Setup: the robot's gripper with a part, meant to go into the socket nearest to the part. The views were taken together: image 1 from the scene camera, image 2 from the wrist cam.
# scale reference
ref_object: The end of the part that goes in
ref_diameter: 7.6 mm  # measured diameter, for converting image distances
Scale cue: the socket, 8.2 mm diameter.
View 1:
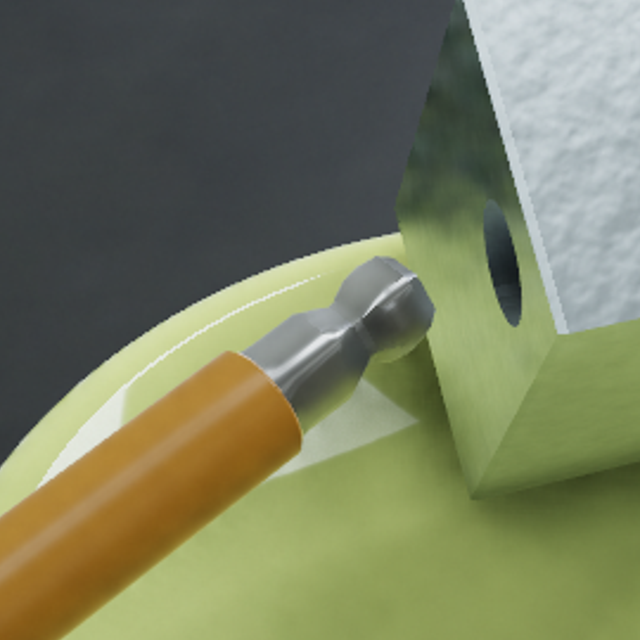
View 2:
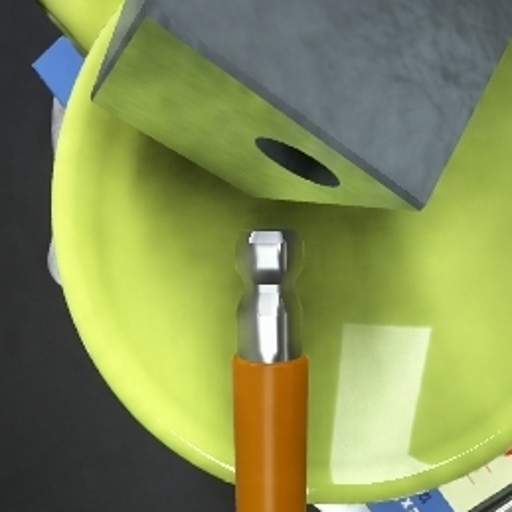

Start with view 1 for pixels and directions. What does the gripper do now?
Tilt the part's tail end 24 degrees up in the image and 13 degrees away from the camera, pivoting on its leading end. Then guide it straight in.
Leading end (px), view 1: [411, 288]
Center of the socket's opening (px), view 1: [502, 263]
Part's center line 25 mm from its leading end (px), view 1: [78, 539]
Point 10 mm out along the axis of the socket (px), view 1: [346, 295]
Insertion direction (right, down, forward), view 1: [0.93, -0.17, 0.32]
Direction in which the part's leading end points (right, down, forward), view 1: [0.69, -0.51, 0.51]
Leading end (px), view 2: [268, 229]
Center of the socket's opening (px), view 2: [297, 163]
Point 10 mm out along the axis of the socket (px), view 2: [249, 270]
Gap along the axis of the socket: 0.6 cm
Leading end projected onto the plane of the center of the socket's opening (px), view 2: [297, 165]
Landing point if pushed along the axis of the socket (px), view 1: [502, 269]
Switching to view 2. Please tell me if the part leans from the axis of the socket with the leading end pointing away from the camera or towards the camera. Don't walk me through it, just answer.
Towards
